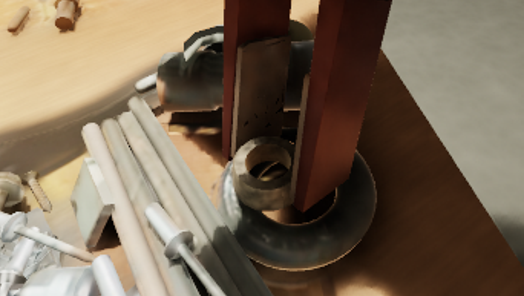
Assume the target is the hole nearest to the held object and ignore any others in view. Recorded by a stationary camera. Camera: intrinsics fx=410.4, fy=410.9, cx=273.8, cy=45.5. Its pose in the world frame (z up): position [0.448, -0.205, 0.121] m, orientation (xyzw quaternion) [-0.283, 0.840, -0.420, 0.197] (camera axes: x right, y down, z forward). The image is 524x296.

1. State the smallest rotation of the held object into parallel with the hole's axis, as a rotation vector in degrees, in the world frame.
[-2, 3, 0]

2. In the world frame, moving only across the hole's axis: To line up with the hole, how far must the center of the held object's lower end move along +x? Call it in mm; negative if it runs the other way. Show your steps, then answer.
Move right ≈ 7.9 mm, along [-0.70, -0.71, 0.00]
Move to the far side ≈ 1.2 mm, along [0.71, -0.70, 0.00]
x: 7.9 × -0.7 + 1.2 × 0.71 = -4.7 mm
Final answer: -4.7

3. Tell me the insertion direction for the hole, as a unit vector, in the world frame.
[0.00, 0.00, -1.00]
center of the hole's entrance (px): [294, 179]
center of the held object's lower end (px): [269, 178]
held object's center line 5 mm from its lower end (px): [268, 168]
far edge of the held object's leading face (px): [266, 150]
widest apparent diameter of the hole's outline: 103 px
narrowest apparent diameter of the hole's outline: 87 px
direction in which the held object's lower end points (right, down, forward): [0.03, 0.82, 0.57]
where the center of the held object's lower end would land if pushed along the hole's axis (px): [270, 186]
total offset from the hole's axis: 8.0 mm
